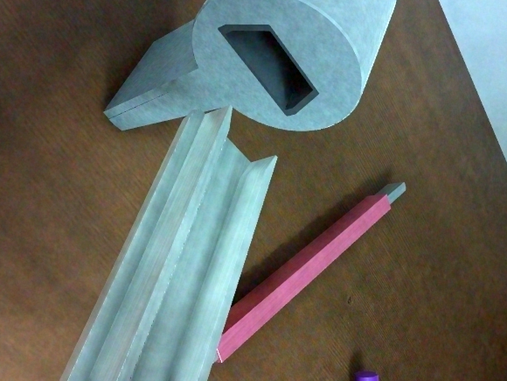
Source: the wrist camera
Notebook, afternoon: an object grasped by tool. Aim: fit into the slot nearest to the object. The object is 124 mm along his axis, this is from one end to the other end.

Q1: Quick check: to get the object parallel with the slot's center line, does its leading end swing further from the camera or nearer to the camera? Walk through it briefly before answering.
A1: If it were straight, the object would be seen about 54° from end-on
It's seen about 50° from end-on
Its back end leans 54 - 50 = 4° nearer to the camera, so its leading end points further from the camera
Final answer: Nearer
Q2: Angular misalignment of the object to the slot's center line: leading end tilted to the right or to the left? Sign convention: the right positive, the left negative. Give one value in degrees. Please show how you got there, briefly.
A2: Leading end at (238, 137)
50 mm back along its center line: (177, 297)
If it were straight, that would be at (157, 294)
The difference has a component of 19.3 px to the right
At about 4.42 px/mm, that's 19.3 / 4.42 = 4.4 mm
Its back end leans asin(4.4 / 50) = 5° that way, so its leading end points to the left
Final answer: -5
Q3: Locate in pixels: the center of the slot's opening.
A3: (273, 67)
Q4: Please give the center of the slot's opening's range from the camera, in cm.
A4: 18.1 cm
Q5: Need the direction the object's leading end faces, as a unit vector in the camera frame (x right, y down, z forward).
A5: [0.25, -0.75, 0.61]
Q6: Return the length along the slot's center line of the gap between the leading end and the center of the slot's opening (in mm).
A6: 28.9
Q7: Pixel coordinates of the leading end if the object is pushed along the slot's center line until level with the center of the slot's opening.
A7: (274, 68)
